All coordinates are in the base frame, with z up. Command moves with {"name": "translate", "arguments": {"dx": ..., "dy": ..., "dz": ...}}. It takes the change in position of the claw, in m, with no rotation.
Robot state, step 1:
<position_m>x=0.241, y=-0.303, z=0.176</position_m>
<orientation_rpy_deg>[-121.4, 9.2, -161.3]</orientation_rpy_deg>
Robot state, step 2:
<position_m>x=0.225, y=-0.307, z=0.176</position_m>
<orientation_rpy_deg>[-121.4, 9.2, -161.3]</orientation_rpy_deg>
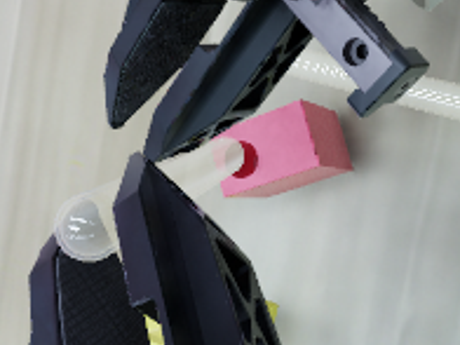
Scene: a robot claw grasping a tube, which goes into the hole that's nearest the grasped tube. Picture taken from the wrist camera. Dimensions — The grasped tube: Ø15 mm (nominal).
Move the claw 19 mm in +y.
{"name": "translate", "arguments": {"dx": 0.000, "dy": 0.019, "dz": 0.000}}

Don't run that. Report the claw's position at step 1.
x=0.241, y=-0.303, z=0.176
